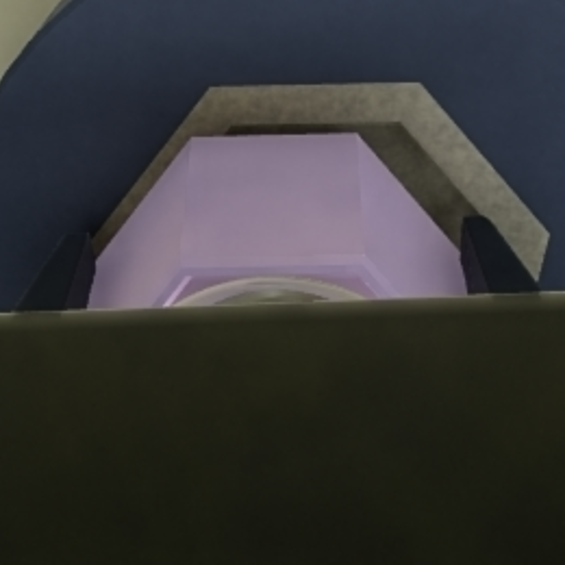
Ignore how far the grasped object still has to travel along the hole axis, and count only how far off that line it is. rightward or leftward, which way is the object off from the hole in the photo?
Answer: leftward
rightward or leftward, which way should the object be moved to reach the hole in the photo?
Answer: rightward
